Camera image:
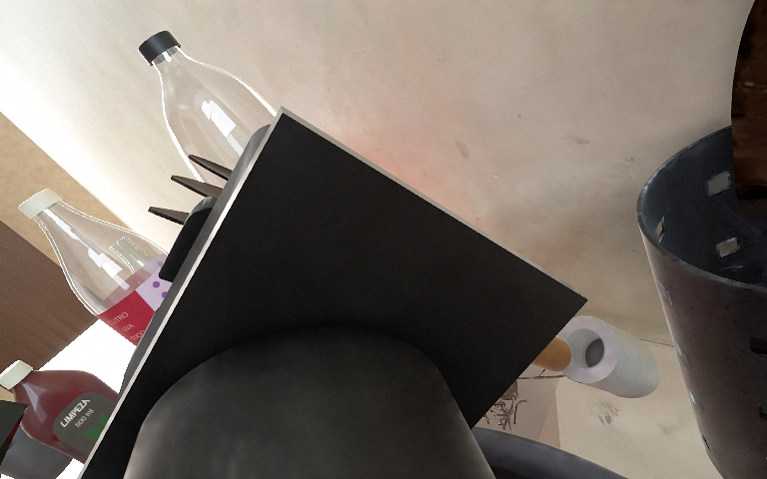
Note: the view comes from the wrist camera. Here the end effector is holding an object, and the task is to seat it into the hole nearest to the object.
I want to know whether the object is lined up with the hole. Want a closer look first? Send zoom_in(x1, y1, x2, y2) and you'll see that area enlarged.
zoom_in(520, 300, 630, 410)
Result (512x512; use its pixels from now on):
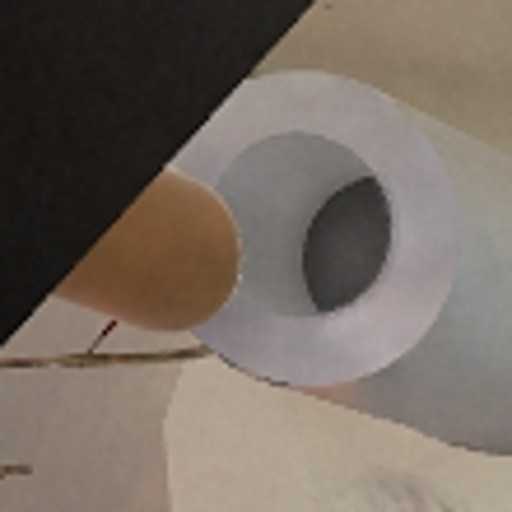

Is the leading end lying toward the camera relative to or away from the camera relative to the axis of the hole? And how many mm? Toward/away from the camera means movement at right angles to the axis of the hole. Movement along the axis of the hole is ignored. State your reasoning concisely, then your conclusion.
Leading end at (177, 258), hole at (295, 223)
Gap along the axis ≈ 15.3 mm
Pushed straight in, it lands at (237, 280)
Its miss has a component of 38.0 px away from the camera
Scale that way ≈ 7.04 px/mm
Offset = 38.0 / 7.04 = 5.4 mm
Final answer: 5.4 mm away

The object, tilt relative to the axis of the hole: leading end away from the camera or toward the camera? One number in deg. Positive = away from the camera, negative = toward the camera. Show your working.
If it were straight, the object would be seen about 32° from end-on
It's seen about 34° from end-on
Its back end leans 34 - 32 = 2° away from the camera, so its leading end points toward the camera
Final answer: -2

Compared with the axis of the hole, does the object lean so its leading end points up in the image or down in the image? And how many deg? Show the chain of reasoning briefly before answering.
Leading end at (177, 258)
10 mm back along its center line: (134, 239)
If it were straight, that would be at (136, 243)
The difference has a component of 3.2 px up in the image
At about 7.36 px/mm, that's 3.2 / 7.36 = 0.4 mm
Its back end leans asin(0.4 / 10) = 2° that way, so its leading end points down in the image
Final answer: 2 deg down
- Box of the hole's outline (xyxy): [207, 132, 390, 317]
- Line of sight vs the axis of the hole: 29 deg
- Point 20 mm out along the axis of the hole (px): (217, 192)
